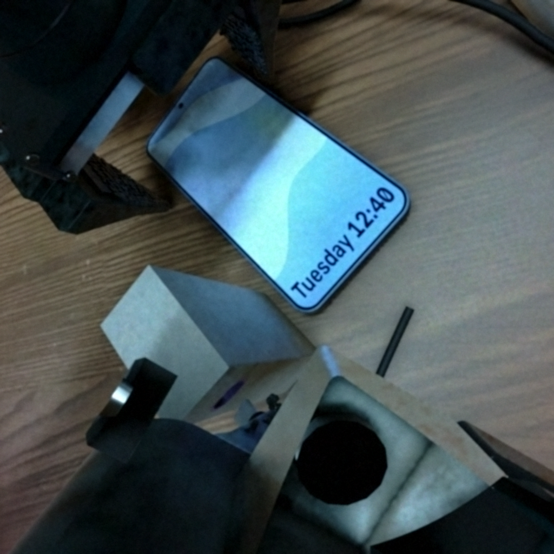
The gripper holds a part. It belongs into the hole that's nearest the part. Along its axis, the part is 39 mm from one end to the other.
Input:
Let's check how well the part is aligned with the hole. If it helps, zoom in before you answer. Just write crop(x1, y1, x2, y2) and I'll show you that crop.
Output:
crop(190, 330, 290, 430)
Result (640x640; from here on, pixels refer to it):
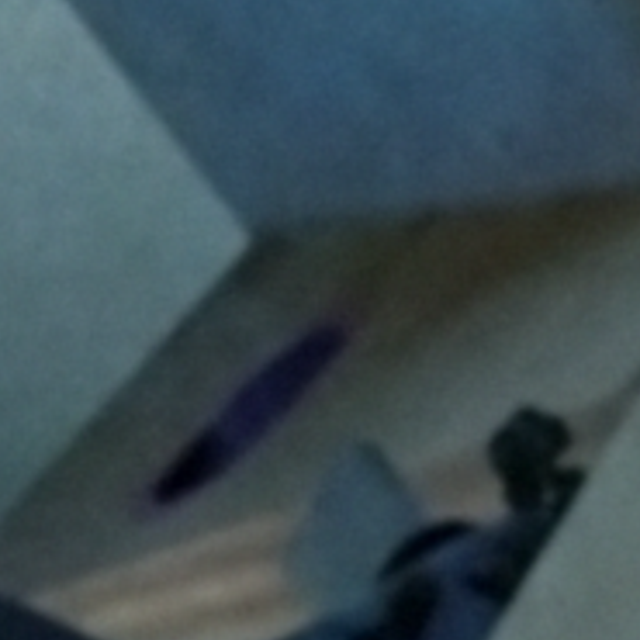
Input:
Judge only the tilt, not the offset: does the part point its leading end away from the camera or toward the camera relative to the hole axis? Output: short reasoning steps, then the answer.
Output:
If it were straight, the part would be seen about 78° from end-on
It's seen about 53° from end-on
Its tail end leans 78 - 53 = 25° toward the camera, so its leading end points away from the camera
=> Away
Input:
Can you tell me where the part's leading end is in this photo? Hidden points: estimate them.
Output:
[326, 505]
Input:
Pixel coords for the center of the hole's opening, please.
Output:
[249, 415]
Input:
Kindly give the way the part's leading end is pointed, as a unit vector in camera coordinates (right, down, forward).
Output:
[-0.55, -0.41, 0.73]
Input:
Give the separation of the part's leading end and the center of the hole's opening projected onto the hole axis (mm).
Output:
6.0 mm
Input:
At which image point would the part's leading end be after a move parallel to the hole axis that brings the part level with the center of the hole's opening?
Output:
[256, 412]
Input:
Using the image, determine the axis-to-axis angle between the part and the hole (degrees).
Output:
25°
